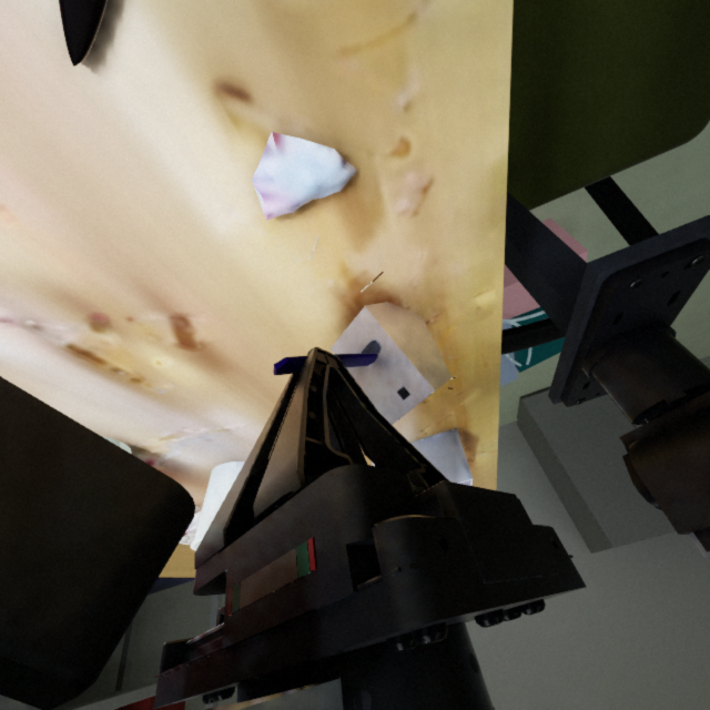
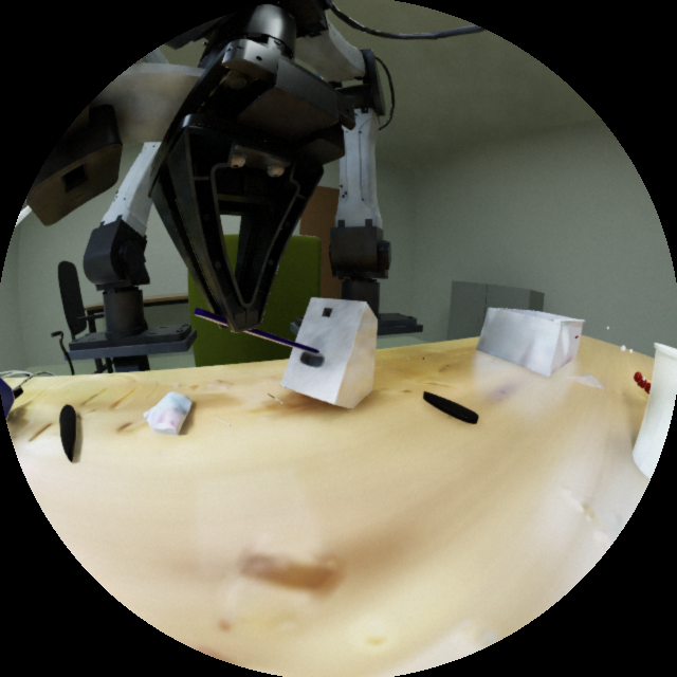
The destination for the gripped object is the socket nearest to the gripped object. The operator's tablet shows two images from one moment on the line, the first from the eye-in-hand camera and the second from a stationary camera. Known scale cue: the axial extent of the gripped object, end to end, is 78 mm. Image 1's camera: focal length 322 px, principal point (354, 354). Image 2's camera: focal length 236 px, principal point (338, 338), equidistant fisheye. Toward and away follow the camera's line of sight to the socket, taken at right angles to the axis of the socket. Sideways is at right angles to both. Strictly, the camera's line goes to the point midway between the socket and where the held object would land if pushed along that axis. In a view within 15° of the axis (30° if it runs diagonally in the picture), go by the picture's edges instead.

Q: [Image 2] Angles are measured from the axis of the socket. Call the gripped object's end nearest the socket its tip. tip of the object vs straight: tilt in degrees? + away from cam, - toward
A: -7°
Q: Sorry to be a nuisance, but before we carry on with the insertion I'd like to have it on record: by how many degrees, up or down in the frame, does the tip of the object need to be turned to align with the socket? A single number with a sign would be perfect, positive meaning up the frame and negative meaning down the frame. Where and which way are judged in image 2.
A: -9°
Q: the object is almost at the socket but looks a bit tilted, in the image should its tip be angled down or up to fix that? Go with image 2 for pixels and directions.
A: its tip should be angled down.
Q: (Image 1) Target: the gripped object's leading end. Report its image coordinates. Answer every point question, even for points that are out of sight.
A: (374, 359)
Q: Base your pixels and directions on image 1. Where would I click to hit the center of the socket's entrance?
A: (370, 351)
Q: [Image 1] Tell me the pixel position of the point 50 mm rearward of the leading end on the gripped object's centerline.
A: (321, 363)
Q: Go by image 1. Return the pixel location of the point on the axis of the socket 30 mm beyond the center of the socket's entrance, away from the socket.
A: (340, 363)
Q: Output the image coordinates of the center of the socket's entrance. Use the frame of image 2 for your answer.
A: (311, 358)
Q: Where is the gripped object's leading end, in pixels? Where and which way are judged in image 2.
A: (315, 351)
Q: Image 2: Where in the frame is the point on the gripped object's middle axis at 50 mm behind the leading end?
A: (247, 329)
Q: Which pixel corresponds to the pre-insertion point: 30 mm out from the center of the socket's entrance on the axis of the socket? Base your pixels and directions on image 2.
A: (282, 342)
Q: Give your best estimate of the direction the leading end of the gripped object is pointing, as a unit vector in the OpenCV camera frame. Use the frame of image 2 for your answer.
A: [0.57, 0.25, 0.78]
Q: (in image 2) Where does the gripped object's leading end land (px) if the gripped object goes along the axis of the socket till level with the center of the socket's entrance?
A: (315, 351)
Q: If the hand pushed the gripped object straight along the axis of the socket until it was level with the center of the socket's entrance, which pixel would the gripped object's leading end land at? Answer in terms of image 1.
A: (374, 359)
